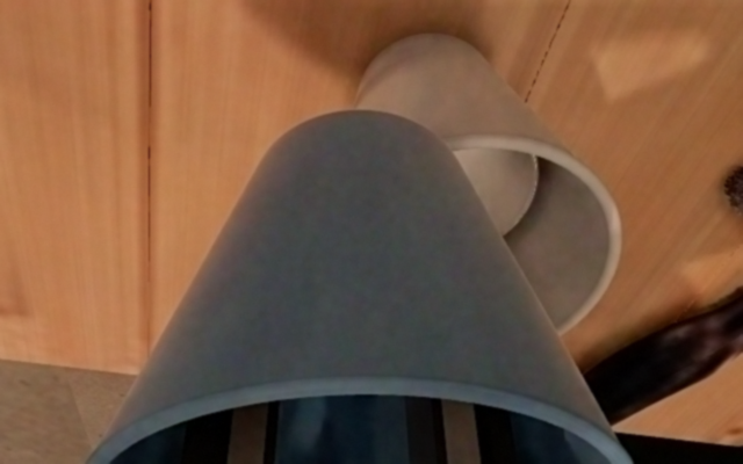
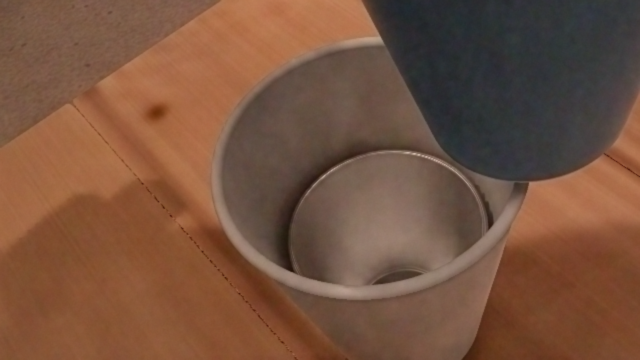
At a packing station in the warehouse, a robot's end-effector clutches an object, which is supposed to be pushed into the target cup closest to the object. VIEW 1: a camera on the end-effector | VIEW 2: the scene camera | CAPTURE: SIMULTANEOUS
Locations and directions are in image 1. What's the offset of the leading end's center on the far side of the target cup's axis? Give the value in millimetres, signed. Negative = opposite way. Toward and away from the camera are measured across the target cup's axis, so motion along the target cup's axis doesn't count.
-38.2
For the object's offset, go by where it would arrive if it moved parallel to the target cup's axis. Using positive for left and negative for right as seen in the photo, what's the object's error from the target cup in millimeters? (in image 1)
+24.5 mm
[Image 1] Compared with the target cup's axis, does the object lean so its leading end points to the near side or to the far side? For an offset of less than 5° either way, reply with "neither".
neither
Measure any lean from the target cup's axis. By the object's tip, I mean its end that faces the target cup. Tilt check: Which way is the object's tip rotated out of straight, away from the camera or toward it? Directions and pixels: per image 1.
The tip is rotated 3° toward the camera.
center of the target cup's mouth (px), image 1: (461, 275)
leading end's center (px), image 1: (359, 193)
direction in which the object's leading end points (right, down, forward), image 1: [-0.01, -0.70, 0.72]
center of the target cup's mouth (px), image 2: (363, 149)
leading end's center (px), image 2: (525, 111)
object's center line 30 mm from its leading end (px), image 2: (521, 26)
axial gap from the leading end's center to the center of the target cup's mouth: 4.8 mm
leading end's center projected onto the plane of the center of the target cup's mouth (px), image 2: (525, 122)
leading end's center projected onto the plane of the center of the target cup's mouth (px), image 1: (359, 181)
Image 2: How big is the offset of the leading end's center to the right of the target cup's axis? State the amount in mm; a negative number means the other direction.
45.3
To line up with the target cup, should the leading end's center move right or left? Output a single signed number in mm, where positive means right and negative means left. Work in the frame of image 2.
-45.3
